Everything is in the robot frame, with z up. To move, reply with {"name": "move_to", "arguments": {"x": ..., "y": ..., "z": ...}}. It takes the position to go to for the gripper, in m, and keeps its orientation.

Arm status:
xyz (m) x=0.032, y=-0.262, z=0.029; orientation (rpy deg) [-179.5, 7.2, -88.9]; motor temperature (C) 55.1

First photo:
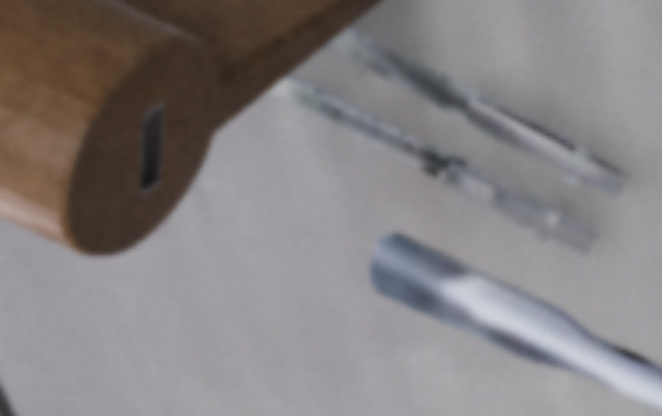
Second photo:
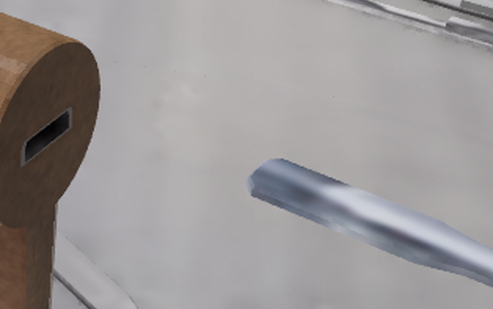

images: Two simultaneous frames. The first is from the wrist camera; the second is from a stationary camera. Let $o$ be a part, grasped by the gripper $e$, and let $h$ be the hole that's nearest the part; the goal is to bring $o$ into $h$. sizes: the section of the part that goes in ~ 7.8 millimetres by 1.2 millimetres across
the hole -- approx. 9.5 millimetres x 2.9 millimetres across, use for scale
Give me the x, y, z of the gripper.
x=0.032, y=-0.262, z=0.029
